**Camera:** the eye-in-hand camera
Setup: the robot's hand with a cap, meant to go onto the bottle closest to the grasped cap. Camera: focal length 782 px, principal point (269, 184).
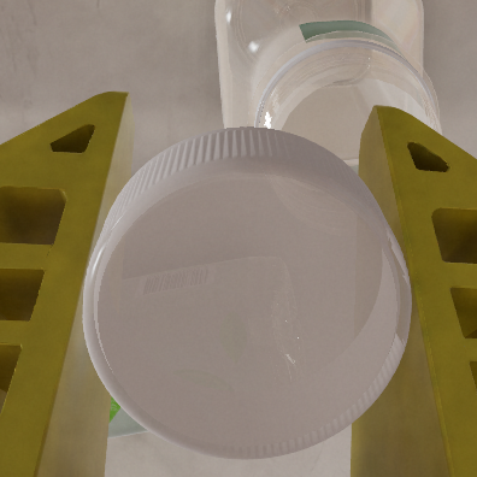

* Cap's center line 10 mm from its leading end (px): (247, 300)
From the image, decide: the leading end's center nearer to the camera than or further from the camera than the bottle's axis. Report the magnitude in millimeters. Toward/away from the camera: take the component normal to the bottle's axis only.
7.7 mm nearer
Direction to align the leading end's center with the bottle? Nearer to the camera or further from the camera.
Further
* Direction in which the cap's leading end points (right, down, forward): [-0.05, -0.28, 0.96]
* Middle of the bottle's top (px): (355, 156)
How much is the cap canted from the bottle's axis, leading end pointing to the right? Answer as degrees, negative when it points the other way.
-2
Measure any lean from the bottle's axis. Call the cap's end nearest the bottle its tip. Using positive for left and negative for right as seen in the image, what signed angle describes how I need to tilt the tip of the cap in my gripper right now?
-2°
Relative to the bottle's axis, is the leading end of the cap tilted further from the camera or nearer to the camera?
Further
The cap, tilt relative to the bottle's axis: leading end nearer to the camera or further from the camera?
Further
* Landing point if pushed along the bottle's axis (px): (242, 145)
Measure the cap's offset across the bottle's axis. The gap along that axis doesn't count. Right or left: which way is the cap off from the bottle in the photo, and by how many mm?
Left, 21.5 mm
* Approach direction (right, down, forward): [-0.04, -0.38, 0.93]
